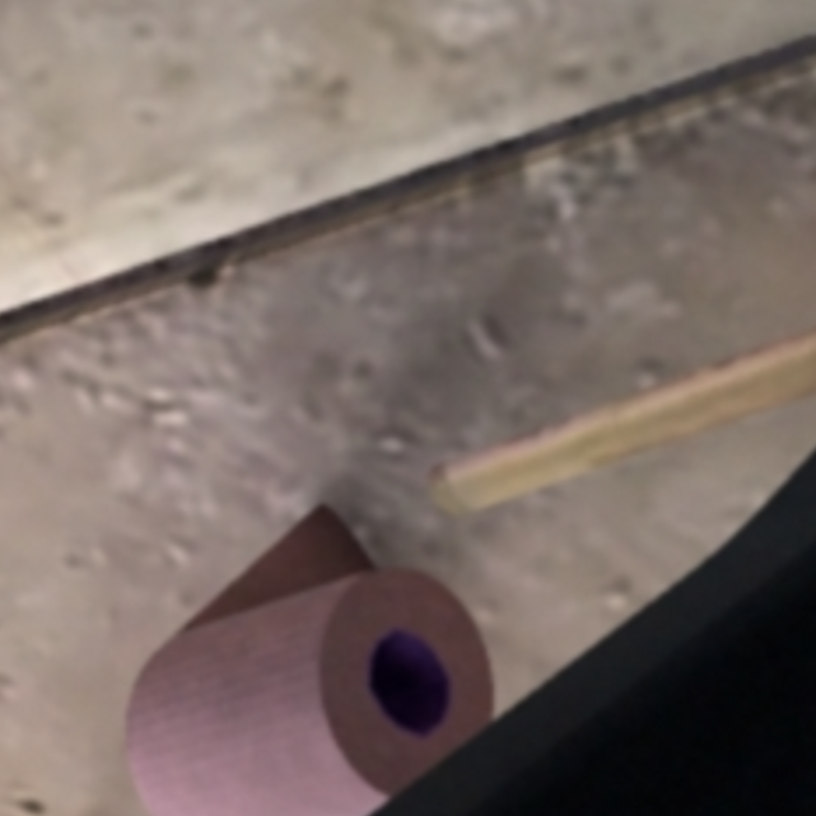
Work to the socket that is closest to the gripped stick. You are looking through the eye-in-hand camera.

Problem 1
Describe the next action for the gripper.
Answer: Move the gripped stick 0.0121 m down in the image and 0.0078 m toward the camera. Then slide it straight in.
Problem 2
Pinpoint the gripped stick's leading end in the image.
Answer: (448, 489)
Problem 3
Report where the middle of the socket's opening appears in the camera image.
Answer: (409, 682)
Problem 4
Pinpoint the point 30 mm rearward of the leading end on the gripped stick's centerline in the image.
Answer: (766, 377)
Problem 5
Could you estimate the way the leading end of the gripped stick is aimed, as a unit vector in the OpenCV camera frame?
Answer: [-0.78, 0.33, 0.53]
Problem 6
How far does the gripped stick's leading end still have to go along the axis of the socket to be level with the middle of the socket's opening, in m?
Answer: 0.0011 m
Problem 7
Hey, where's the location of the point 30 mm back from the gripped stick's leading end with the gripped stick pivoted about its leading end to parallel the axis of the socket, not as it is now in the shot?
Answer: (766, 377)
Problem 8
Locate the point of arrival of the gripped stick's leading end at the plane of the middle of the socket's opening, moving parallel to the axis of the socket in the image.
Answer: (437, 493)
